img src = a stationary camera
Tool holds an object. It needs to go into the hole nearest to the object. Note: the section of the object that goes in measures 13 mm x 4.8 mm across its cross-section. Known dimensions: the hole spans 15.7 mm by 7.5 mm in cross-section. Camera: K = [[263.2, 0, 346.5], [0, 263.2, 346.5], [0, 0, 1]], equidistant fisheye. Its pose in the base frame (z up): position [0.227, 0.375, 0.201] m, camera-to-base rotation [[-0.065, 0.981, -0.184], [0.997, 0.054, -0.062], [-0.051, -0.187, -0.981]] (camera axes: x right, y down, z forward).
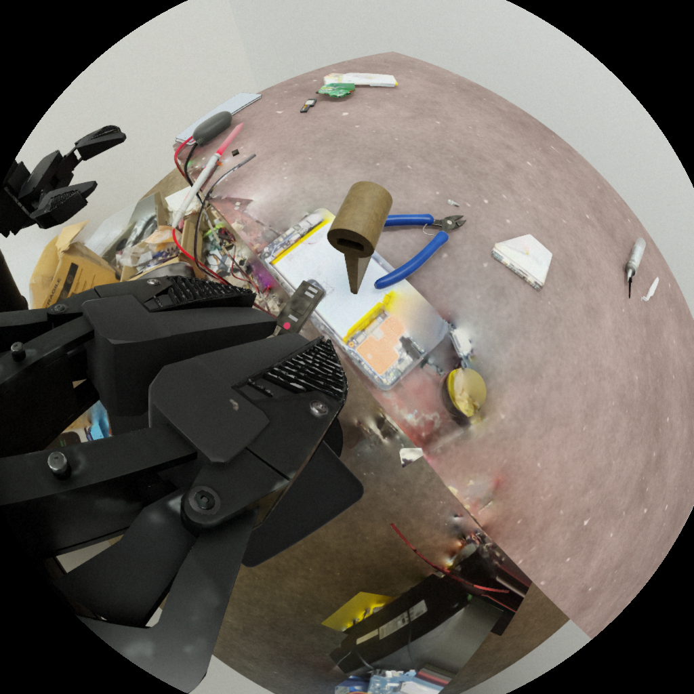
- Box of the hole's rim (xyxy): [336, 238, 363, 251]
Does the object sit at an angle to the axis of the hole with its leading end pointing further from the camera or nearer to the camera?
Nearer
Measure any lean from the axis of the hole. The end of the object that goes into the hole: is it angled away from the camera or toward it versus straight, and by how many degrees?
Toward the camera, 4°
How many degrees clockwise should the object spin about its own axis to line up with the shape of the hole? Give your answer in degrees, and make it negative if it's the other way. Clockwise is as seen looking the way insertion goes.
-1
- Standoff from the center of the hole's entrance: 31.0 mm
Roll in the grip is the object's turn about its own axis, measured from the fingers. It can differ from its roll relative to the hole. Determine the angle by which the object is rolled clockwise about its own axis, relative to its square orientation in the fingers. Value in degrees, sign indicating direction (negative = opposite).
0
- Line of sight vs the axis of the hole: 60 deg
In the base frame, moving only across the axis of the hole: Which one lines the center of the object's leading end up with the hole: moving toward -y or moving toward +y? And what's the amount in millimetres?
7.4 mm +y
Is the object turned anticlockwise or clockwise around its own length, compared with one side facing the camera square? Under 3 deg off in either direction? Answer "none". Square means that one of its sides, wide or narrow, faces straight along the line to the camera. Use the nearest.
Anticlockwise
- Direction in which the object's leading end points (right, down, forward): [0.54, -0.83, 0.13]
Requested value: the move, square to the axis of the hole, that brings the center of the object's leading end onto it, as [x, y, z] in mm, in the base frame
[2.2, 7.4, -2.5]
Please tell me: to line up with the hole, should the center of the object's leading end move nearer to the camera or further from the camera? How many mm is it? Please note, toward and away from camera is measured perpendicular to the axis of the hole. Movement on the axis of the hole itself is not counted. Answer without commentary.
0.3 mm further
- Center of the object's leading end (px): [314, 286]
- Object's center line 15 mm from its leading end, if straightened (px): [303, 313]
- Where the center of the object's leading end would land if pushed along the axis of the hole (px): [336, 238]
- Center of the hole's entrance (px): [349, 244]
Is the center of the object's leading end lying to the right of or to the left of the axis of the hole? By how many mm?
8.1 mm left
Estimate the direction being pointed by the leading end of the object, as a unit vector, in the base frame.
[-0.88, 0.48, 0.00]
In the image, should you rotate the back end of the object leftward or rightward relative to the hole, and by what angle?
Rightward, 12°
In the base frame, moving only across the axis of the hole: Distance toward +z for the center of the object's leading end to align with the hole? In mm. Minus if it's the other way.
-2.5
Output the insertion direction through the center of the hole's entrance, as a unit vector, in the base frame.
[-0.96, 0.28, 0.00]
